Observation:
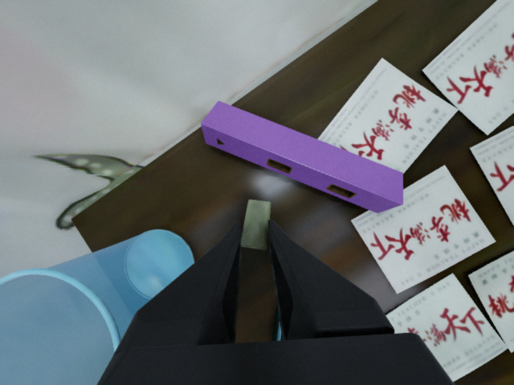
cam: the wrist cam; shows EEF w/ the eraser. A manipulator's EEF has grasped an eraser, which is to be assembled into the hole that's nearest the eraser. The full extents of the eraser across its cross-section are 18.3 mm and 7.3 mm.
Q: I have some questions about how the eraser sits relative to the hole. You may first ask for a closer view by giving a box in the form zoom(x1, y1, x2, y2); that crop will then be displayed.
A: zoom(170, 120, 330, 280)
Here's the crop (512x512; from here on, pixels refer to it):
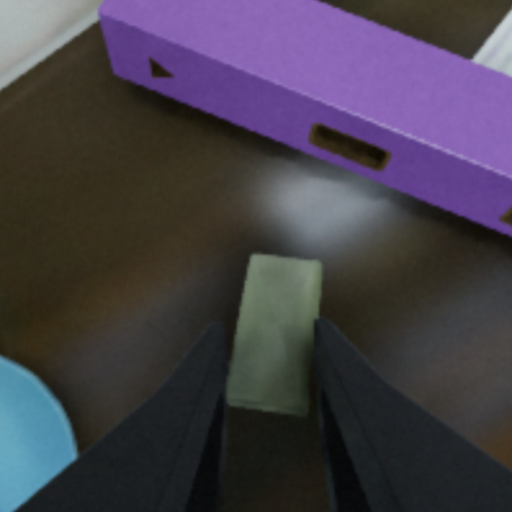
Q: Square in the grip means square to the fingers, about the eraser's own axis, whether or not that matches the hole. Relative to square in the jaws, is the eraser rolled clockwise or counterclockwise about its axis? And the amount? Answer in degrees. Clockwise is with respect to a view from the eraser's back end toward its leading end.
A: Counterclockwise, 0.2°
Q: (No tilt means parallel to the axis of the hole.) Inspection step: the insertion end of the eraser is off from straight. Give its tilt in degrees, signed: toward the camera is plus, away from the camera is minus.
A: -6.6°
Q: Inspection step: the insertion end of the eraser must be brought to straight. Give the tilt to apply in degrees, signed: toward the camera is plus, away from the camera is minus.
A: 6.6°
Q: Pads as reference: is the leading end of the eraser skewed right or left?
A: Right
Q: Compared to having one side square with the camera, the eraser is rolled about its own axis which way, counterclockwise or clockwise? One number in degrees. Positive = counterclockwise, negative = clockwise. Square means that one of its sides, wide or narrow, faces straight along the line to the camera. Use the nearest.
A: 3.0
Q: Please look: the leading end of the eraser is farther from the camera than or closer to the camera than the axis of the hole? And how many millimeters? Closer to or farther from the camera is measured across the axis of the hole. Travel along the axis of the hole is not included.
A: Farther, 4 mm
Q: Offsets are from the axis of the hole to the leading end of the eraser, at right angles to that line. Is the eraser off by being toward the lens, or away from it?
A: Away from the lens, 4 mm.
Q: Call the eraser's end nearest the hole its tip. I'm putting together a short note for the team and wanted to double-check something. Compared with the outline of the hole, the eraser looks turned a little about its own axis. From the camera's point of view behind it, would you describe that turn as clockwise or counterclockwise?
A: Counterclockwise
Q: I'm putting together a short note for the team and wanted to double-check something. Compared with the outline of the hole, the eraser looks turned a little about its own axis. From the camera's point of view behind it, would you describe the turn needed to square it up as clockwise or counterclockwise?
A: Clockwise
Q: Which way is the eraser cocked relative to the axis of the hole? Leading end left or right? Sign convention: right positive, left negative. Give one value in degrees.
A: -13.0
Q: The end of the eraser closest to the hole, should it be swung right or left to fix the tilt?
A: It should be swung right.
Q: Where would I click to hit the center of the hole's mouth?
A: [348, 147]
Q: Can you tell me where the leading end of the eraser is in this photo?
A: [286, 262]
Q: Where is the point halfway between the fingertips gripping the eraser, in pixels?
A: [269, 341]
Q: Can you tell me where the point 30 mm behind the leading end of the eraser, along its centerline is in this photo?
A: [269, 380]
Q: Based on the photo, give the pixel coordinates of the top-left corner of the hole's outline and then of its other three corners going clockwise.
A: [317, 123], [388, 152], [378, 170], [311, 143]
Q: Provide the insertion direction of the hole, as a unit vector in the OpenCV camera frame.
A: [0.37, -0.83, 0.41]
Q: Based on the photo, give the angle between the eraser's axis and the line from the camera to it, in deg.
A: 62.4°
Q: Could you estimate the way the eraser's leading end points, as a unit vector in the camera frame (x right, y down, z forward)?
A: [0.14, -0.85, 0.51]
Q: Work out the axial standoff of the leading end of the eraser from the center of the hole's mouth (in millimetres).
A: 37 mm
